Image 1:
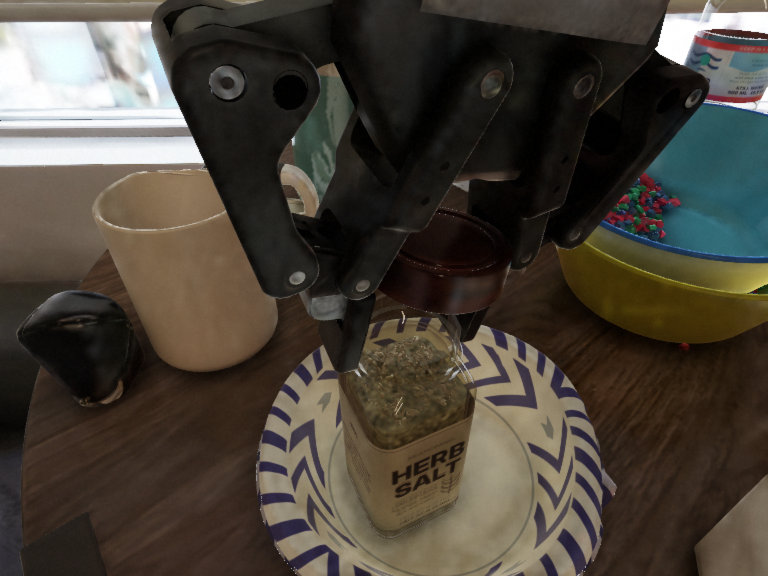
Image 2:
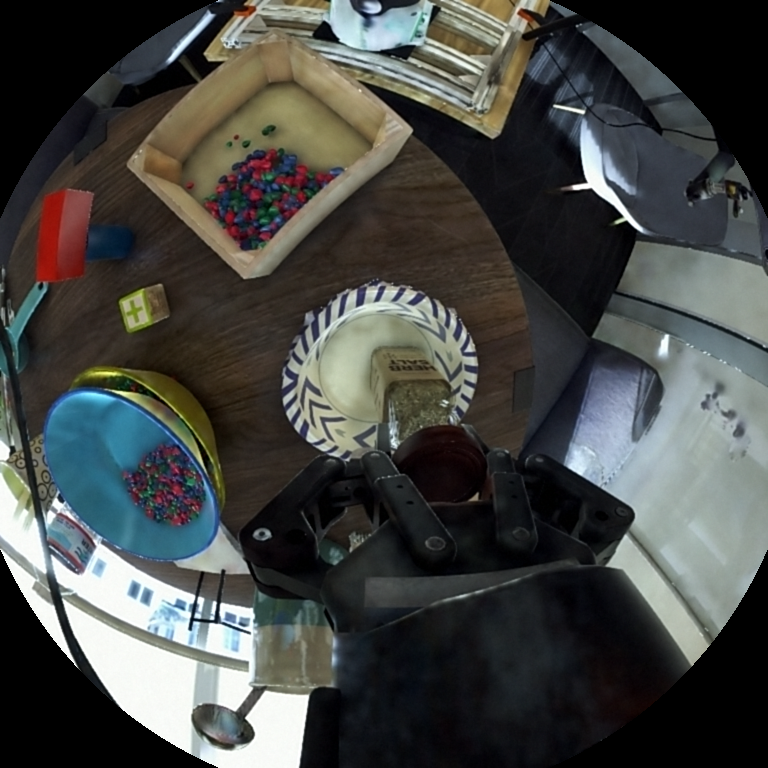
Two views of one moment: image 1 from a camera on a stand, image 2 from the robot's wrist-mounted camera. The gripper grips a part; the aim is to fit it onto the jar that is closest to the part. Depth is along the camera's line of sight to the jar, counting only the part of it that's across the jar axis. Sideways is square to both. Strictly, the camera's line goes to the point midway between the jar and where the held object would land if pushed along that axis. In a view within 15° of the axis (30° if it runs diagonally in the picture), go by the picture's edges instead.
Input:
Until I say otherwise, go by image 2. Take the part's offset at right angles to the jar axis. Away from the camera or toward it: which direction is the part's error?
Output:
Toward the camera.

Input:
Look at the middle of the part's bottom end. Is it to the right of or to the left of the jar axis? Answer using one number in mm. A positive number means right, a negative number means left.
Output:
-3

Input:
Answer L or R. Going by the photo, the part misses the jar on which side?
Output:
L

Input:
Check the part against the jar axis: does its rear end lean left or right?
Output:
Left
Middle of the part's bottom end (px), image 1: (432, 271)
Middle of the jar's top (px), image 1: (406, 325)
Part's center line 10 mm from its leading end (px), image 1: (439, 243)
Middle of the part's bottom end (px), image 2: (436, 462)
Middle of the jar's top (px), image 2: (431, 440)
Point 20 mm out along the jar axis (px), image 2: (443, 463)
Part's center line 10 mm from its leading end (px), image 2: (440, 477)
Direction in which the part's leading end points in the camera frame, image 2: [-0.02, -0.42, 0.91]
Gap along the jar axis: 24 mm
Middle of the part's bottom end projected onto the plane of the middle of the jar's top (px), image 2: (422, 434)
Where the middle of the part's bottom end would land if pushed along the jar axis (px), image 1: (428, 329)
